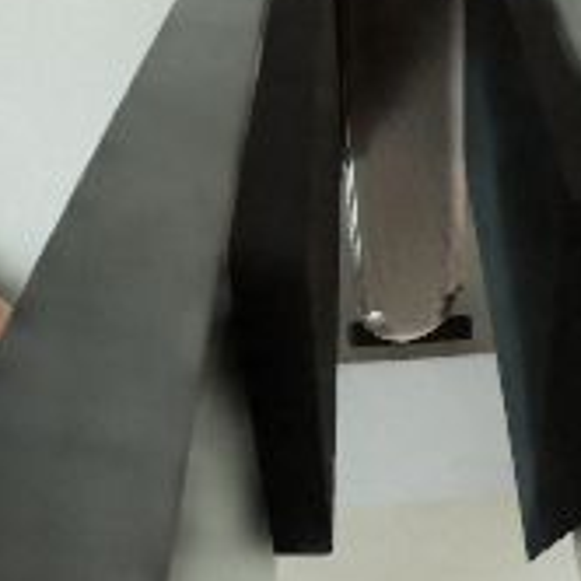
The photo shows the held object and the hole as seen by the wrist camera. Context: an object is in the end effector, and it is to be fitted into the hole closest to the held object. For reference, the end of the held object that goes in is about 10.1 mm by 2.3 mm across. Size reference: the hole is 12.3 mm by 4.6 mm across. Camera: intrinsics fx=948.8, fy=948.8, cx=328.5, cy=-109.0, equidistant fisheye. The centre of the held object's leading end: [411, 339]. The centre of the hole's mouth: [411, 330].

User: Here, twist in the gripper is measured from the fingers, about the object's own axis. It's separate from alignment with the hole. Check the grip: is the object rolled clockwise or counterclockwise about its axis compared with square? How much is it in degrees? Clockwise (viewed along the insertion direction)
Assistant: counterclockwise, 17.8°
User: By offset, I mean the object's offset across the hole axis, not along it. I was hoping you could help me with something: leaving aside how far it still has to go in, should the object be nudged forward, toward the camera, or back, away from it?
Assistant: back
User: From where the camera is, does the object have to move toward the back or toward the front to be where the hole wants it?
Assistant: back
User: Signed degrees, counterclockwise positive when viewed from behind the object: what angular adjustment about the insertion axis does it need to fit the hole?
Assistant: -16.8
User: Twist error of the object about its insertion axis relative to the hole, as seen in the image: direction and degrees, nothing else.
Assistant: counterclockwise 16.8°
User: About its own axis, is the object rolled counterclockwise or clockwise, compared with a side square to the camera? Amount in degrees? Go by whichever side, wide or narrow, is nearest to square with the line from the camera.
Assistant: counterclockwise, 18.9°
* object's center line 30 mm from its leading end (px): [393, 23]
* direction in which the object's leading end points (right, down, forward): [0.08, 0.99, 0.12]
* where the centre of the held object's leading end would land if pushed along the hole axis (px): [412, 362]
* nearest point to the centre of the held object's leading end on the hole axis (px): [410, 307]
